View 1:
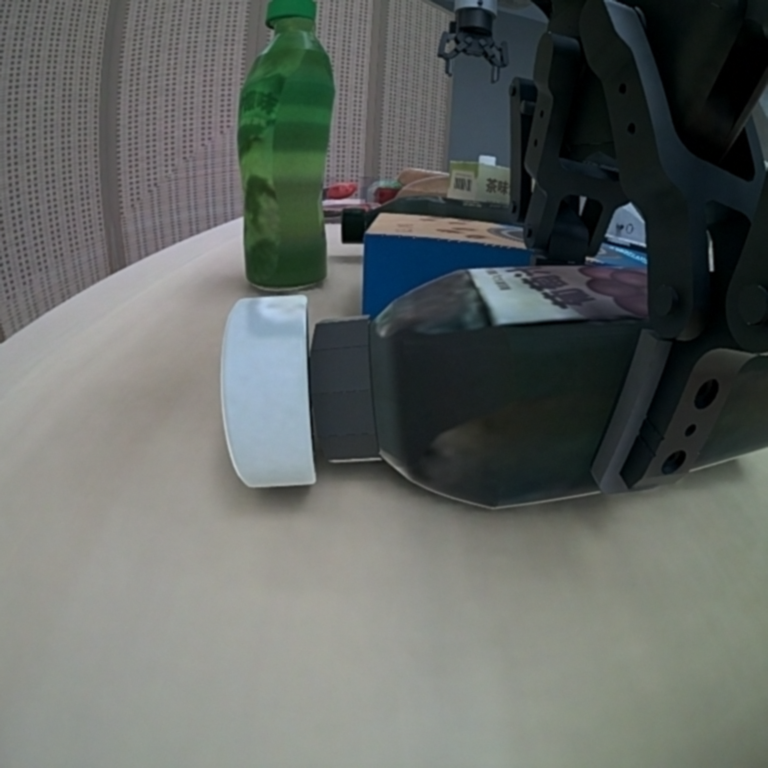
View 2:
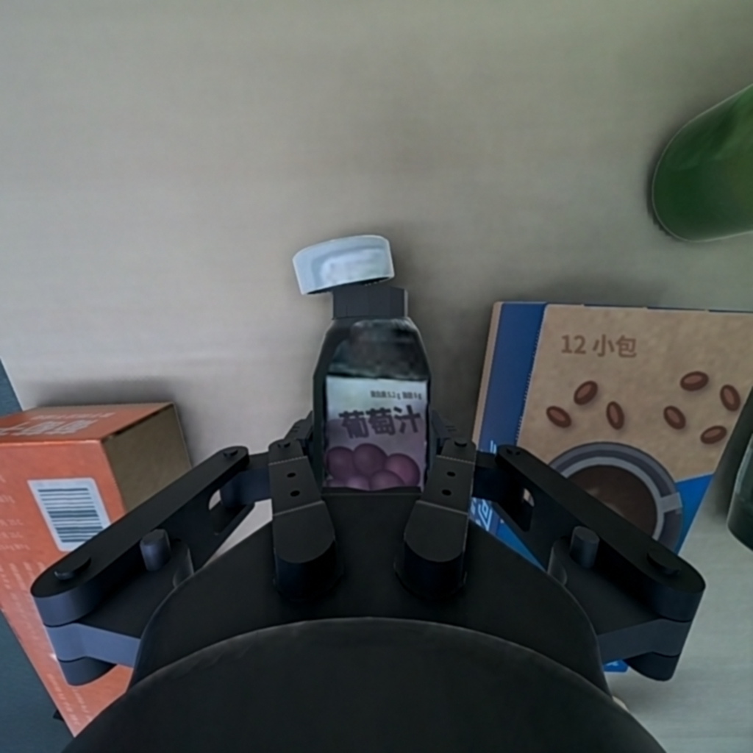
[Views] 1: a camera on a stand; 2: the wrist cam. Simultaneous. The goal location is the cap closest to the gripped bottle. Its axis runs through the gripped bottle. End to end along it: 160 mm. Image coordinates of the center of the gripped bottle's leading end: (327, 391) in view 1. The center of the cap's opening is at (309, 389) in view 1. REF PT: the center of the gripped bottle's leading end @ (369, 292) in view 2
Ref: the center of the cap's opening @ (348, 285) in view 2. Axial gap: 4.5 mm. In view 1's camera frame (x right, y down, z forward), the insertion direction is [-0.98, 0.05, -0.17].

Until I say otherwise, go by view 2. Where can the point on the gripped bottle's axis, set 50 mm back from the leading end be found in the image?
(370, 394)
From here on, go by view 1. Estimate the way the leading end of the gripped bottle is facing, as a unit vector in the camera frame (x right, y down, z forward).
[-0.99, 0.08, 0.05]
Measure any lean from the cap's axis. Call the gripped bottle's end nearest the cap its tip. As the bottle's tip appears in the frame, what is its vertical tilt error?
Tip tilted down
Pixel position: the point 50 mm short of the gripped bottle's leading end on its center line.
(519, 375)
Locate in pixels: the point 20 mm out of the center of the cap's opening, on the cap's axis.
(394, 385)
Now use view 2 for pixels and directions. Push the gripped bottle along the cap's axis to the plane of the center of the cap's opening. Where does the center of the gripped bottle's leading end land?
(367, 283)
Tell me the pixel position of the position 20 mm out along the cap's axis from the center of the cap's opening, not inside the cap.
(357, 328)
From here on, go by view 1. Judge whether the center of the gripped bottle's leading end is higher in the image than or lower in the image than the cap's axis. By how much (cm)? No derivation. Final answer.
lower, 0.07 cm
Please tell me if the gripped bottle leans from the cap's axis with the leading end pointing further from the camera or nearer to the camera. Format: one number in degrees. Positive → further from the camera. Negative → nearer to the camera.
13
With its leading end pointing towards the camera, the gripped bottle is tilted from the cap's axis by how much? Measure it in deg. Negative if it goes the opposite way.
-13
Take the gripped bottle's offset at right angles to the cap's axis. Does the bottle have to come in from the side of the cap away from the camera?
Yes
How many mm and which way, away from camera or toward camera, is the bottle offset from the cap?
10.7 mm away from the camera.
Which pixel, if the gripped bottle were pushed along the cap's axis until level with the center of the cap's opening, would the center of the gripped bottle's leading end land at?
(310, 392)
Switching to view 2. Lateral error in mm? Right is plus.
9.0 mm
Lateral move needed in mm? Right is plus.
-9.0 mm
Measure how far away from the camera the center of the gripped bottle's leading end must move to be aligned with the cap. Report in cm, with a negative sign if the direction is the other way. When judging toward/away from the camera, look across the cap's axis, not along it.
-0.57
